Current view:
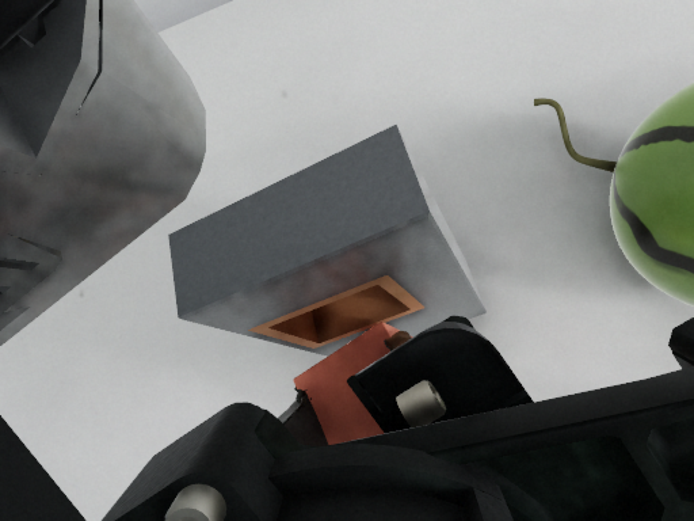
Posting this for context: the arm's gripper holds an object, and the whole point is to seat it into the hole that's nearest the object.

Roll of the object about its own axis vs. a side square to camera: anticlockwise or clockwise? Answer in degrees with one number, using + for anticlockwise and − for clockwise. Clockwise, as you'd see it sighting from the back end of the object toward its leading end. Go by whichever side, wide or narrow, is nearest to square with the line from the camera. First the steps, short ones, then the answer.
Across its leading end, its midline runs from (316, 381) to (398, 329)
Square to the camera, that would run from (311, 379) to (401, 332)
So it's rolled about 17° anticlockwise
Answer: 17
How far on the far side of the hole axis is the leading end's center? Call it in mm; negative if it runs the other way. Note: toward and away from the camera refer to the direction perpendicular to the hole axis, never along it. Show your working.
Leading end at (356, 355), hole at (344, 318)
Gap along the axis ≈ 9.9 mm
Pushed straight in, it lands at (349, 328)
Its miss has a component of 11.6 px further from the camera
Scale that way ≈ 0.81 px/mm
Offset = 11.6 / 0.81 = 14.3 mm
Answer: 14.3
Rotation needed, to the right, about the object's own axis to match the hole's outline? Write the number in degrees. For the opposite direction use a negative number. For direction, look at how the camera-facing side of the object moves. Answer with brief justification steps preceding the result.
Across its leading end, its midline runs from (316, 381) to (398, 329)
Matched to the hole, that would run from (316, 381) to (399, 329)
So it's rolled about 2° to the left
Answer: 2
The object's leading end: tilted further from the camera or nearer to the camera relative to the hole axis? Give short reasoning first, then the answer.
If it were straight, the object would be seen about 78° from end-on
It's seen about 74° from end-on
Its back end leans 78 - 74 = 4° nearer to the camera, so its leading end points further from the camera
Answer: Further
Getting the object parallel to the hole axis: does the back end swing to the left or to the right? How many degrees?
12° left
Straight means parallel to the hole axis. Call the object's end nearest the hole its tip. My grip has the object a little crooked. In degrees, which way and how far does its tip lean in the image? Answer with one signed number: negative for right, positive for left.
12°
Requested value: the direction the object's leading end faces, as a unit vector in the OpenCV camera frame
[-0.44, -0.78, 0.45]
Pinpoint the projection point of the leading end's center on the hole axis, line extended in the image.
(352, 347)
